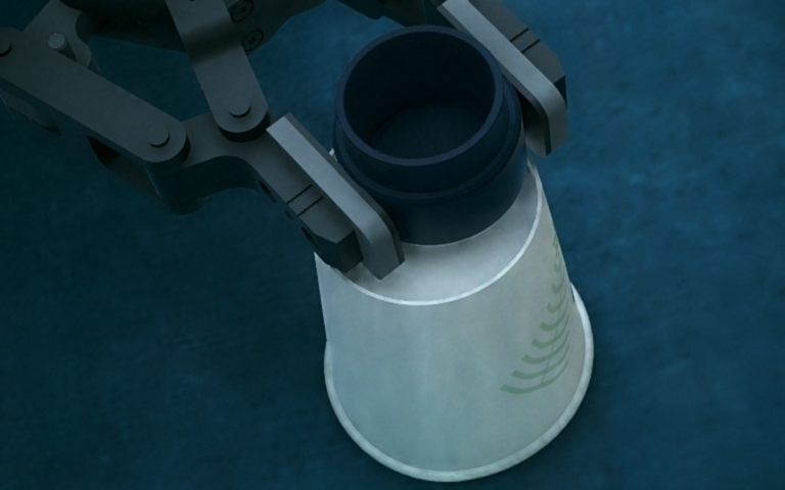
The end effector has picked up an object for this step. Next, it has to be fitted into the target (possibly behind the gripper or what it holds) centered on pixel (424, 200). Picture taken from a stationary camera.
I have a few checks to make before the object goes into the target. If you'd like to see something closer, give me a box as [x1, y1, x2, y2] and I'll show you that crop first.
[240, 0, 720, 480]
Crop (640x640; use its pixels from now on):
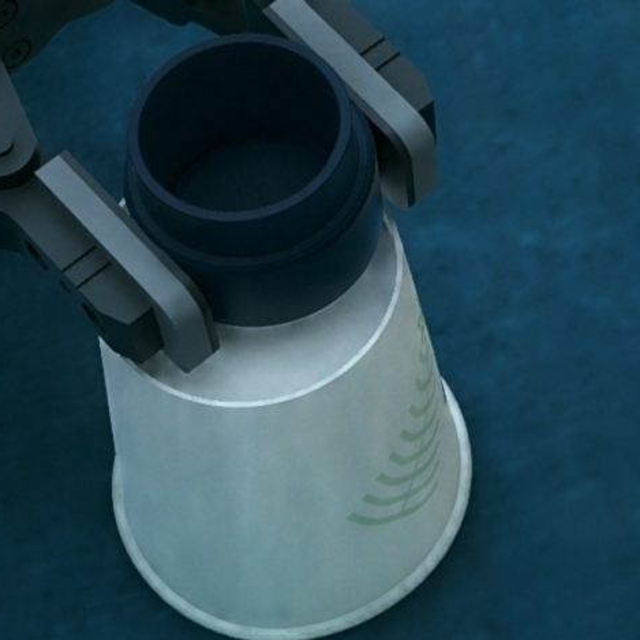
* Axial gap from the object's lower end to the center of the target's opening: 5.1 mm
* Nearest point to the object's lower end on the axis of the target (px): (242, 252)
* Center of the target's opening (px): (246, 267)
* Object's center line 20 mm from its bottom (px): (247, 162)
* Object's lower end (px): (261, 226)
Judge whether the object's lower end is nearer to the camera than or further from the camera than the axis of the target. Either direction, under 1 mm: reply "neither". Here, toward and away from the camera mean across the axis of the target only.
Further
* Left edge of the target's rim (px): (97, 298)
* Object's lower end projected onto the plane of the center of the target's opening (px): (264, 241)
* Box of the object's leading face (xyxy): [142, 126, 382, 332]
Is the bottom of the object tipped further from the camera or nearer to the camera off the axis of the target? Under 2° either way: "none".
none
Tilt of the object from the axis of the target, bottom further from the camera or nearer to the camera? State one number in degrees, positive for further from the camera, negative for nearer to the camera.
-1
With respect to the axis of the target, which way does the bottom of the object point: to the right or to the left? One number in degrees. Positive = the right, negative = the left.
1
